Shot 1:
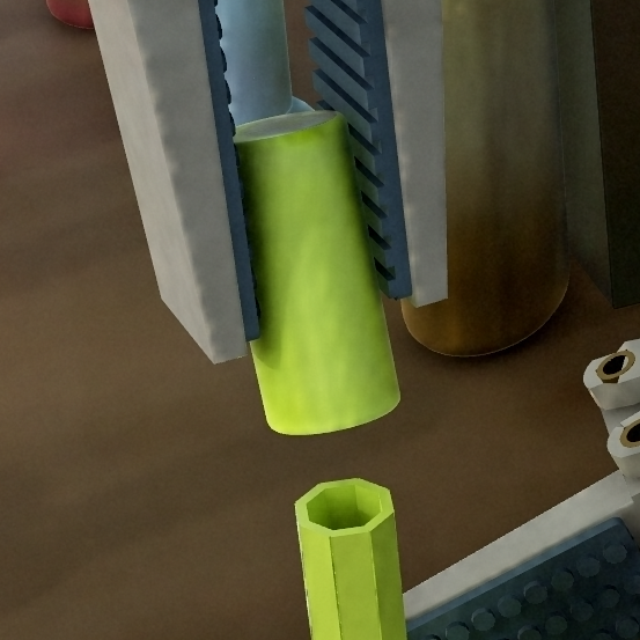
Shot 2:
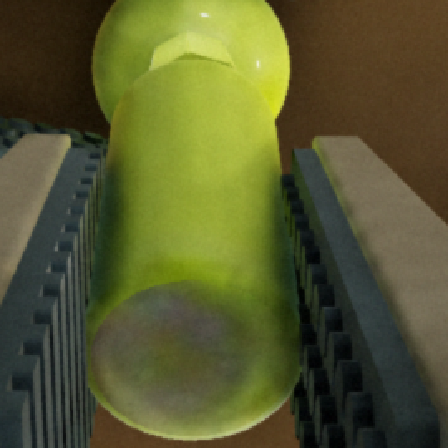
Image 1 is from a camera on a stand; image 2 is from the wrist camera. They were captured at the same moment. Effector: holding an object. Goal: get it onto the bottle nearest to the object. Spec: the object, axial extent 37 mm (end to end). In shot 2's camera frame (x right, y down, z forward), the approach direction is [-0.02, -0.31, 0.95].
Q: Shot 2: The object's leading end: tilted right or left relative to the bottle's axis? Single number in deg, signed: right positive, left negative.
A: 1
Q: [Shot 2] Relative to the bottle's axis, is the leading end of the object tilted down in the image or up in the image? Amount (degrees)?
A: 19° up
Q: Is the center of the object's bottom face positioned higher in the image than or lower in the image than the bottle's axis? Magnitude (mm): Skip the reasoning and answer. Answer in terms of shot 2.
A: 0.5 mm lower
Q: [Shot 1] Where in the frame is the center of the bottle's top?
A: (344, 507)
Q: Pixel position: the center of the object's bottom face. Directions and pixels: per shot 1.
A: (335, 415)
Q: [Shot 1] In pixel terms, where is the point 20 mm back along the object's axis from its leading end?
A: (302, 259)
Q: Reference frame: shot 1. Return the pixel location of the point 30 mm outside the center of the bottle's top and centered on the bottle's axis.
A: (320, 304)
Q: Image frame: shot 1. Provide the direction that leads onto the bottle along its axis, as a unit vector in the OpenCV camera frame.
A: [0.09, 0.83, 0.55]
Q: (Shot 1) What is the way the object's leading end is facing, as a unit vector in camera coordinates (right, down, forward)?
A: [0.20, 0.95, 0.25]
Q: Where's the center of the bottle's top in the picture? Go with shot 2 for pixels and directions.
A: (194, 110)
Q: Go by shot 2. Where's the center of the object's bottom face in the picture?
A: (193, 132)
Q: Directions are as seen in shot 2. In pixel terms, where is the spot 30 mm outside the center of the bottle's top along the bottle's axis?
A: (200, 155)
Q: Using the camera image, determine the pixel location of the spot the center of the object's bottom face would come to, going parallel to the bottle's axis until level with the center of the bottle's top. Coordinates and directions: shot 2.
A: (191, 114)
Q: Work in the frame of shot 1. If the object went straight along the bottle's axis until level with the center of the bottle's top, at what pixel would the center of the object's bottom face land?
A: (345, 504)
